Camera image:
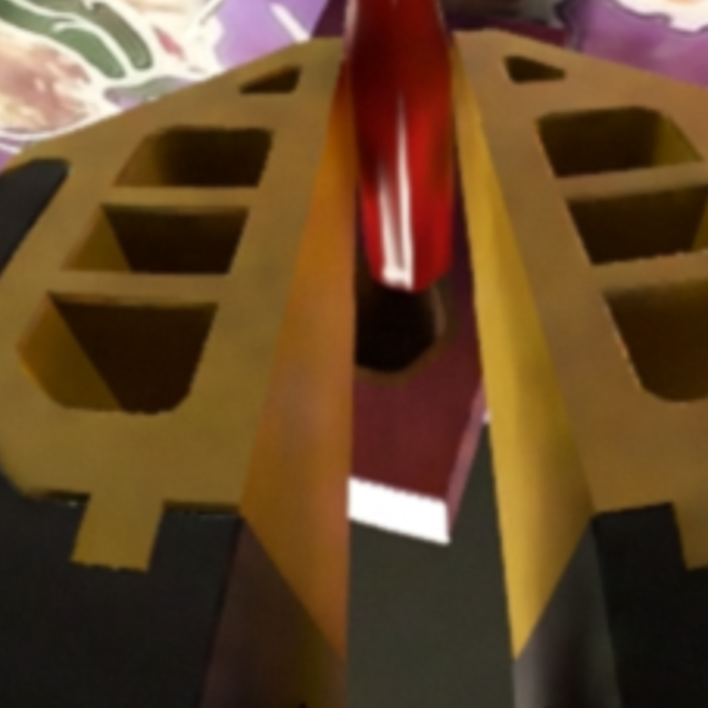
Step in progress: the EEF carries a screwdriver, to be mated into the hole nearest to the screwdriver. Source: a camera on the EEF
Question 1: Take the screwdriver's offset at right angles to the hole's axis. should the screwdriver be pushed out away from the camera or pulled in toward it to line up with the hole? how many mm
pulled in toward the camera, 2.1 mm
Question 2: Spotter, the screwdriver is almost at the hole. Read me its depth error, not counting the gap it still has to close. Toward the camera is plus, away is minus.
-2.1 mm
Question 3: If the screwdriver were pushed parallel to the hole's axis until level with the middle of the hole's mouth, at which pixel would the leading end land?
(413, 295)
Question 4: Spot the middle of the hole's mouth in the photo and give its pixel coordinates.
(382, 314)
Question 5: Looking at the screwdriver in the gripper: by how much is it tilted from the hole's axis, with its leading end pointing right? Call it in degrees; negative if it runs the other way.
-2
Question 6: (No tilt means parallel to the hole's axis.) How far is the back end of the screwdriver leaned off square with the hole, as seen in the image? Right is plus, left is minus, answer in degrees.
2°
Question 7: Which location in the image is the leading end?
(410, 268)
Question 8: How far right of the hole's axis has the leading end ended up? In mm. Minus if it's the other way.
4.3
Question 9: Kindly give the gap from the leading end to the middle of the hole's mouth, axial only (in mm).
8.3 mm
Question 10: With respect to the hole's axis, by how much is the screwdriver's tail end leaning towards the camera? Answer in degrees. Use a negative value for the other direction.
-9
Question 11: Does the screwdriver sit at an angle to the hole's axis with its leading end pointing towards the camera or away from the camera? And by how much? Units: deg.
towards, 9°
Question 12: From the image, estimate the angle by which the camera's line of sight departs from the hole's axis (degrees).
23°
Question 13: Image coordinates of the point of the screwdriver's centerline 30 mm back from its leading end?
(399, 98)
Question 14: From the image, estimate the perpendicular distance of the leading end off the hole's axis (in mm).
4.8 mm
